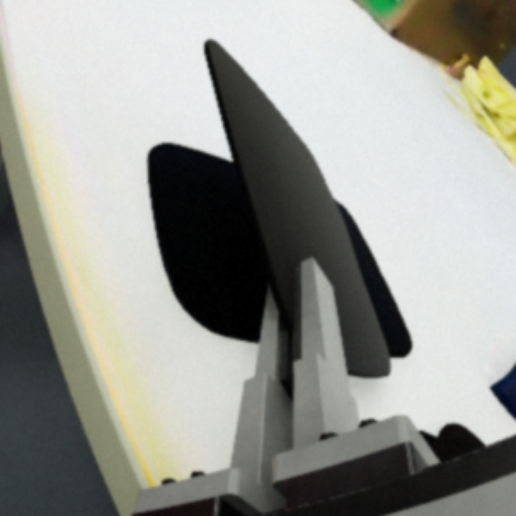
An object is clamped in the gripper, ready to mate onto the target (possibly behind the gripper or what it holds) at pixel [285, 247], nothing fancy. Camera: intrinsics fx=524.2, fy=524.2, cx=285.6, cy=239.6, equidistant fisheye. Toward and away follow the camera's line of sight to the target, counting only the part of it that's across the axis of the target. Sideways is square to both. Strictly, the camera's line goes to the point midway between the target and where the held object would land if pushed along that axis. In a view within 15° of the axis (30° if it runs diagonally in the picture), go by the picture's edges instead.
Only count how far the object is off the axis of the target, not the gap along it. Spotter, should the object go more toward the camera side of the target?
No

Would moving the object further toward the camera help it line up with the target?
No

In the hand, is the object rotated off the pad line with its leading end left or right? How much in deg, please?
Can't tell exactly from this view: probably between 110° left and 36° left. I'd look again from closer, or from another side.

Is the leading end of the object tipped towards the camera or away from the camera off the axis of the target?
towards

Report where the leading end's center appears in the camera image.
(306, 219)

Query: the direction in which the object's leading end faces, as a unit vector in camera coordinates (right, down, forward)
[-0.86, 0.42, 0.29]

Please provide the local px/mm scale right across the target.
2.1

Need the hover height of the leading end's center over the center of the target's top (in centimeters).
3.30 cm

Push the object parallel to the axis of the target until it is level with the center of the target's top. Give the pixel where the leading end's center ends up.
(262, 270)
